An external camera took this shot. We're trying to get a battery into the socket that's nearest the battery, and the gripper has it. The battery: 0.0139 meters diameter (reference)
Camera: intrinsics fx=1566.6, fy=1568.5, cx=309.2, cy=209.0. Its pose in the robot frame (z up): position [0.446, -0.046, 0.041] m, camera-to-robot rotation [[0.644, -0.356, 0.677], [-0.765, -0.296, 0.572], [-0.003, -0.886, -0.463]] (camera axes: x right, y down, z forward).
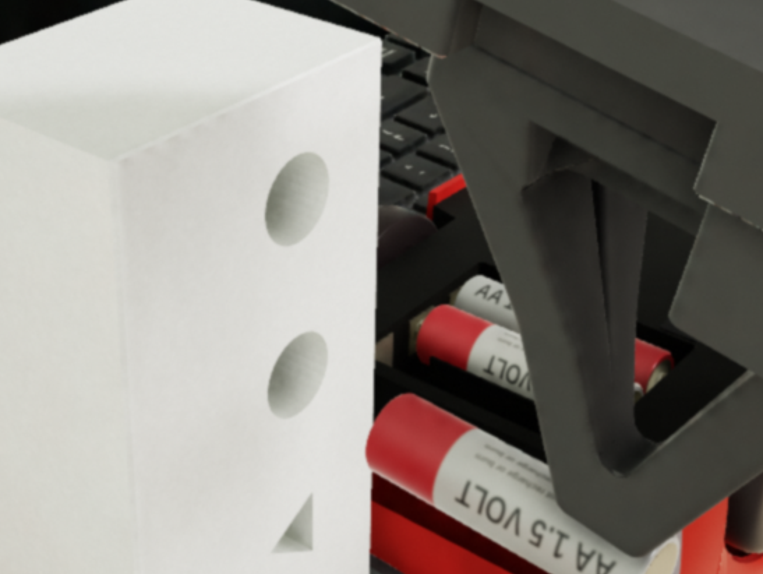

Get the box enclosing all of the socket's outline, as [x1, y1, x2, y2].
[267, 331, 327, 418]

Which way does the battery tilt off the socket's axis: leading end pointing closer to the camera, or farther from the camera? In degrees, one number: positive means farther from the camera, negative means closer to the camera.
-2

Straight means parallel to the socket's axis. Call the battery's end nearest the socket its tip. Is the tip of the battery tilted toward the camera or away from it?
toward

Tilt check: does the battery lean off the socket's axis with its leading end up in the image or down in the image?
Up

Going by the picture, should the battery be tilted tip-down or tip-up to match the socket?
tip-down

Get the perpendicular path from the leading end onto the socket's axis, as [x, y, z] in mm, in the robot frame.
[1.7, 0.0, 0.8]

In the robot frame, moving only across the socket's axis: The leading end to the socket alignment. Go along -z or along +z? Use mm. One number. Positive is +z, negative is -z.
0.8

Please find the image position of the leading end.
(384, 427)

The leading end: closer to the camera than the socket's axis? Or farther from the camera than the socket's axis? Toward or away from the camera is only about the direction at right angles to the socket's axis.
Closer

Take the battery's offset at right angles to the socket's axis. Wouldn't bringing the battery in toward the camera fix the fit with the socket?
No

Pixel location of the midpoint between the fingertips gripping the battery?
(601, 529)

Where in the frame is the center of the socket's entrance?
(298, 375)

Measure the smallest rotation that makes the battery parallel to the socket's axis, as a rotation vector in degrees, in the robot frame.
[-4, 0, 1]

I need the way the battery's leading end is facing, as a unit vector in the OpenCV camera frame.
[-0.76, -0.36, 0.55]

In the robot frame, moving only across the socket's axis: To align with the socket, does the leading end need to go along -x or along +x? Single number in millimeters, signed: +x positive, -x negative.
1.7

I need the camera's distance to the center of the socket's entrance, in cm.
26.6 cm

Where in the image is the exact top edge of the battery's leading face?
(403, 390)

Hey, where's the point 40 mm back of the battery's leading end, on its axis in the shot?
(597, 545)

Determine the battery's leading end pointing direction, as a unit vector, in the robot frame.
[0.01, 1.00, 0.07]

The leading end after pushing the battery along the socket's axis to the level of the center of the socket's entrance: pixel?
(291, 383)

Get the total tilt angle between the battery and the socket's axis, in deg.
4 degrees
